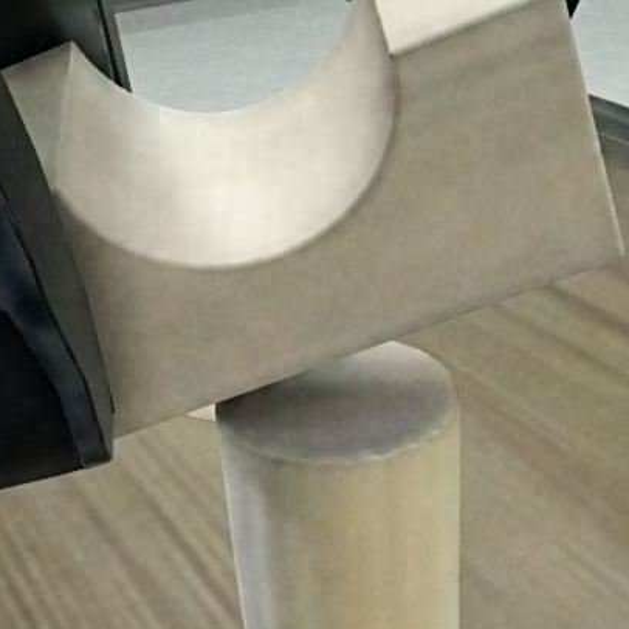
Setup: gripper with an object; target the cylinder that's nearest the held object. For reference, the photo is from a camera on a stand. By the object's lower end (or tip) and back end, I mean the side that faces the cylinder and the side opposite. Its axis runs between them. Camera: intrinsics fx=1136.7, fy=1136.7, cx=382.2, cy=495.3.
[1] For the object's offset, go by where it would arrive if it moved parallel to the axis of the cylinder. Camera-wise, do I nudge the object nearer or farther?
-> farther
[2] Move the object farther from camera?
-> Yes
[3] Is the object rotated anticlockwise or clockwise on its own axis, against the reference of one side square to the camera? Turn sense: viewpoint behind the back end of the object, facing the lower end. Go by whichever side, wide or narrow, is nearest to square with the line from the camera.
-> Clockwise
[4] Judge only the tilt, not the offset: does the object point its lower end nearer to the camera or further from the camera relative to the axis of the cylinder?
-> Further
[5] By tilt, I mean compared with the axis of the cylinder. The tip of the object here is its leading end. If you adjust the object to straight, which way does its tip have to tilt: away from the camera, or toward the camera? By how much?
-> Toward the camera, 13.4 degrees
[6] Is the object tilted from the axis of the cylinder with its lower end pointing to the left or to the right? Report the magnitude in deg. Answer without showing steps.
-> 17.4° right
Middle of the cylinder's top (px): (335, 389)
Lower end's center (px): (324, 276)
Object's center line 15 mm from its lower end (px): (271, 168)
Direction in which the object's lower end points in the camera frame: [0.32, 0.60, 0.73]
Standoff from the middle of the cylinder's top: 14.9 mm
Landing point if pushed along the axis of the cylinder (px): (334, 391)
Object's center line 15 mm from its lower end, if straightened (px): (313, 144)
